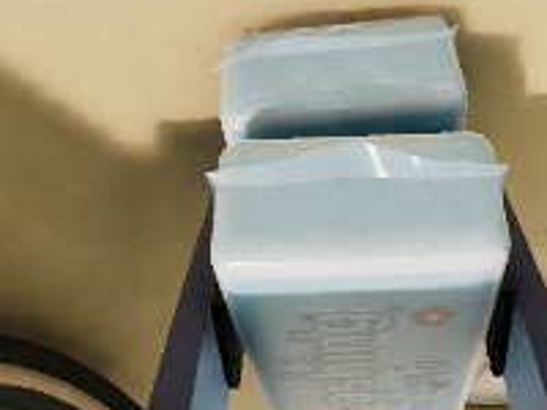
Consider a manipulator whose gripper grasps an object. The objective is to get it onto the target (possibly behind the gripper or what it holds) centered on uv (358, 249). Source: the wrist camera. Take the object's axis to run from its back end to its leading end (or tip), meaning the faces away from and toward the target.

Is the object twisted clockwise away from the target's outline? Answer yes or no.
Yes
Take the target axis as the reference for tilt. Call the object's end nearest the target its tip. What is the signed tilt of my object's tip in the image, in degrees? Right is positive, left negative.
4°
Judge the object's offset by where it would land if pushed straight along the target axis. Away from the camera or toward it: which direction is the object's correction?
Away from the camera.
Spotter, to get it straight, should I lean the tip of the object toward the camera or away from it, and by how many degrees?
Away from the camera, 4°
